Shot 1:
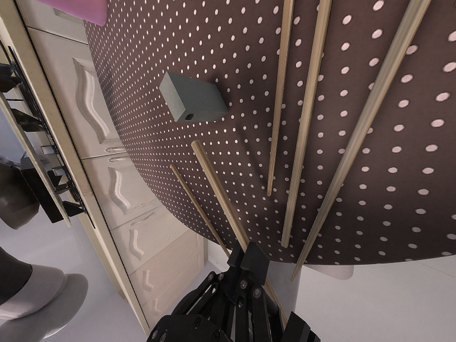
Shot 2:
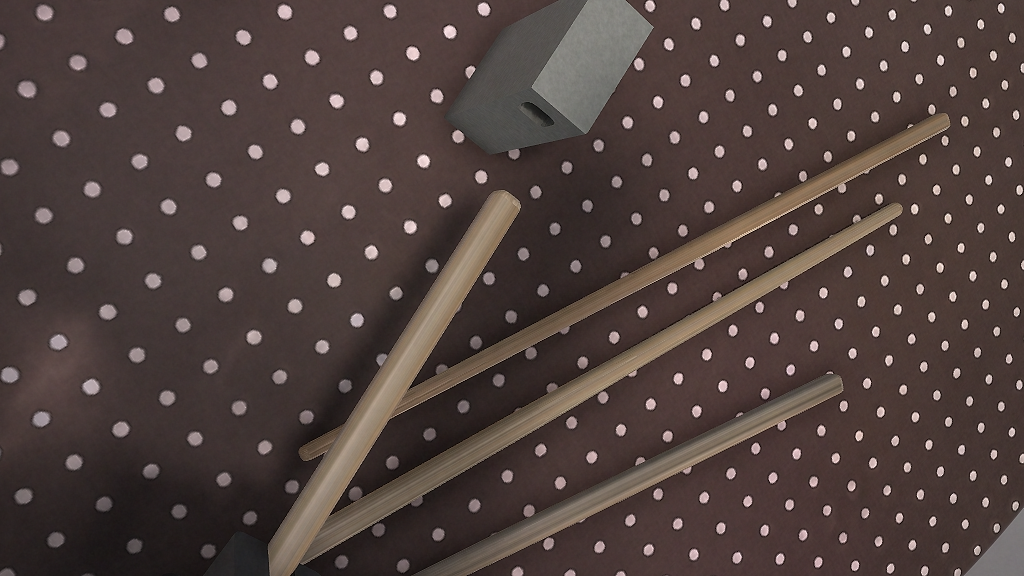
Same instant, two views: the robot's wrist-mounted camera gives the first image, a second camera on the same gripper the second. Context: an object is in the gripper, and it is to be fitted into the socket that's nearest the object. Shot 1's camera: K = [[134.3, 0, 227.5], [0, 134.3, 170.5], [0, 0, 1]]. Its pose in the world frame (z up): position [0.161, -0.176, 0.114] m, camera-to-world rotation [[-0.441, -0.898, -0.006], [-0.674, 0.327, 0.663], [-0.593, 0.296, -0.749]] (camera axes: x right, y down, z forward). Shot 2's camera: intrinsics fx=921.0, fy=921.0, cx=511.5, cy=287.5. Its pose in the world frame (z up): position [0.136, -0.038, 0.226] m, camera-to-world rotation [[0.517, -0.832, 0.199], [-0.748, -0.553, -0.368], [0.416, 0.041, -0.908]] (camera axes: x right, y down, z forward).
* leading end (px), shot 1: [194, 141]
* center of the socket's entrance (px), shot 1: [190, 116]
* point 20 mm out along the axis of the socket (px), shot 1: [201, 138]
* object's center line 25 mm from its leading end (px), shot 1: [209, 170]
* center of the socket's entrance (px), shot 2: [536, 114]
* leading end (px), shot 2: [509, 195]
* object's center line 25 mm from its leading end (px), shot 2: [447, 293]
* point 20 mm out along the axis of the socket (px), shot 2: [490, 185]
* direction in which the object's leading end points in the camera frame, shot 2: [0.51, -0.84, 0.20]
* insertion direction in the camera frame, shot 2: [0.52, -0.83, 0.20]
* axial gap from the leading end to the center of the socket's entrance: 21.8 mm
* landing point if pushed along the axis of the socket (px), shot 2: [560, 114]
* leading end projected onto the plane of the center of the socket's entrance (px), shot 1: [181, 115]

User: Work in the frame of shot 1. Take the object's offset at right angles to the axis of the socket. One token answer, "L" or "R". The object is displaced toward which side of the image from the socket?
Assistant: L

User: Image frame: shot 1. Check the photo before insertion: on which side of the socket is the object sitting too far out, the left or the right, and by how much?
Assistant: The left, 5.4 mm

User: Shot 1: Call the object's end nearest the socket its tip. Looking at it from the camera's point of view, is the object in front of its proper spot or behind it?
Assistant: front

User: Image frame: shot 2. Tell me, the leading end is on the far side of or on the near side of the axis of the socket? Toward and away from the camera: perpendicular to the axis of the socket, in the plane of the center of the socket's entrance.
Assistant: near side
